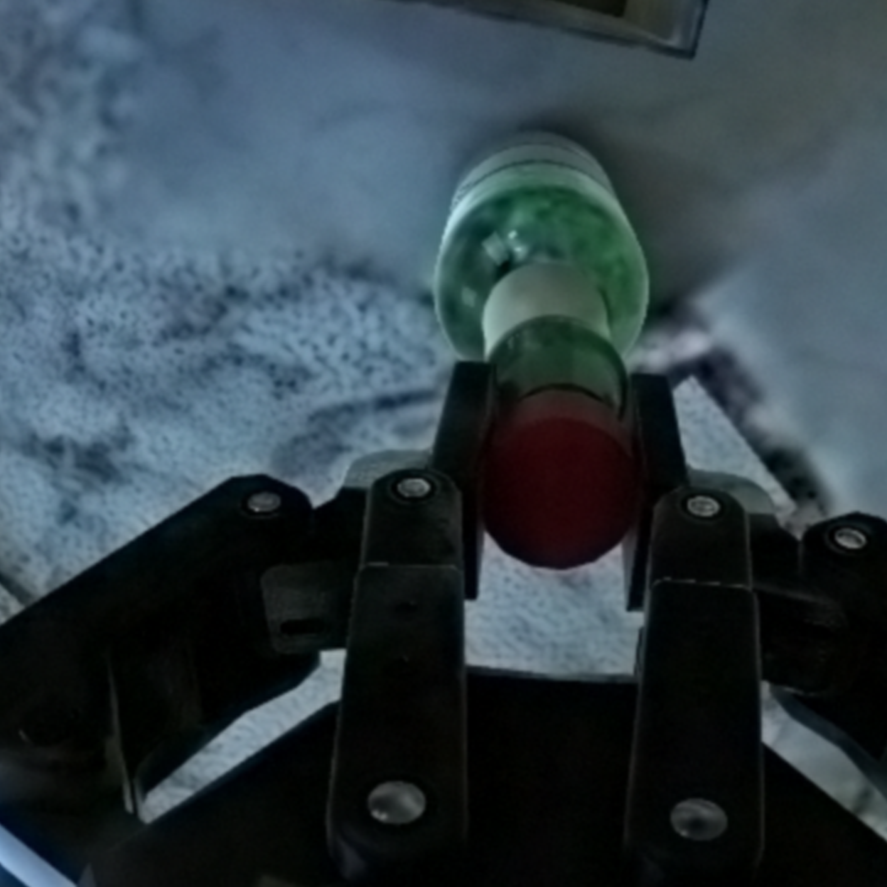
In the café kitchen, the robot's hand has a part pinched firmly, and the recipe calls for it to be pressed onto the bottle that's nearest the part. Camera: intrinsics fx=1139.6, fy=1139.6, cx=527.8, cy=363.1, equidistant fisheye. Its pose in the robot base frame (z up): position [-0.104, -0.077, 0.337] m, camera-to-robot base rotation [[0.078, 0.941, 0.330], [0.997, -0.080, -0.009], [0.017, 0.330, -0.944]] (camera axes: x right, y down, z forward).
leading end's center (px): x=558, y=461
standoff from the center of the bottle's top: 1.6 mm
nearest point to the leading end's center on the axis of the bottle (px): x=560, y=440
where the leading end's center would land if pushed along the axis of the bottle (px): x=558, y=456
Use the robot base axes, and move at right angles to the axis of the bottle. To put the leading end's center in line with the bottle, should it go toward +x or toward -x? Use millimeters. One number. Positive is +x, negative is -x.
-3.5
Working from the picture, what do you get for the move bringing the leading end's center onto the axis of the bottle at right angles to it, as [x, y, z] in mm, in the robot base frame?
[-3.5, 0.5, 0.0]
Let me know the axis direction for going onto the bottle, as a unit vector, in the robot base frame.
[0.00, 0.00, -1.00]
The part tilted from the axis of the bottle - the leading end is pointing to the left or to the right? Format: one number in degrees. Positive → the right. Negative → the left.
2.7
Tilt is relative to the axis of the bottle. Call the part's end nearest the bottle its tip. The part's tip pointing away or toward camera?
away
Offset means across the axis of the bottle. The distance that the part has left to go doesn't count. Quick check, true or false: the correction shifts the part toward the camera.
True
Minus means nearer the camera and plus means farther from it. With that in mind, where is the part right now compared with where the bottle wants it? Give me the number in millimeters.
+3.5 mm
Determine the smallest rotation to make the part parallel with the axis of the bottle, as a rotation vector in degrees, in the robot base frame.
[-3, 4, 0]
